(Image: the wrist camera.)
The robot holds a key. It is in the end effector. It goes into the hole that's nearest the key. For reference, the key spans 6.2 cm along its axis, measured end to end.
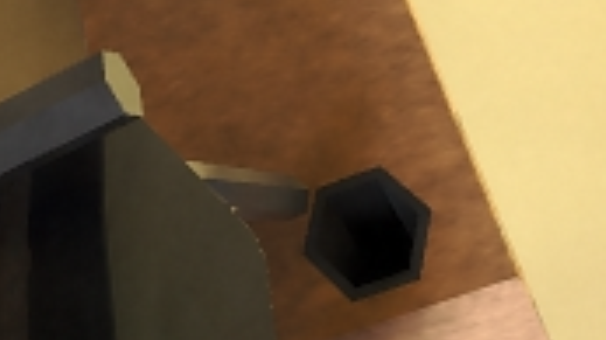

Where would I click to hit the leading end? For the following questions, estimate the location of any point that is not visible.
(289, 198)
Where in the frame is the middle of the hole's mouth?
(366, 232)
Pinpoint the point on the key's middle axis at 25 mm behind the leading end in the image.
(186, 188)
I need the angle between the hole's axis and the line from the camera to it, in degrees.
27
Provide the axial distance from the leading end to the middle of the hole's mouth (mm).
1.6
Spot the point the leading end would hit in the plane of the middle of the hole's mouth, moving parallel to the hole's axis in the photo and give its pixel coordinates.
(293, 205)
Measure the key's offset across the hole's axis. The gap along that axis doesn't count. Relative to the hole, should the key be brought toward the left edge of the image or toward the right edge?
It should be brought toward the right edge.
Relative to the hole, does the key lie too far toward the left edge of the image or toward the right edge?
It lies too far toward the left edge.
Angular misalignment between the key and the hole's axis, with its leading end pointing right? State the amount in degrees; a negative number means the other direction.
6
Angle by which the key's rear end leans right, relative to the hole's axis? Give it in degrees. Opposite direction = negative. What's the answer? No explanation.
-6
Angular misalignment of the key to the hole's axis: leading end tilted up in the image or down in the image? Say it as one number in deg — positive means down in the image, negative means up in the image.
-22
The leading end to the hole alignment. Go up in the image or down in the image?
Down
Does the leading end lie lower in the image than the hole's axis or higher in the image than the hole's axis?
Higher
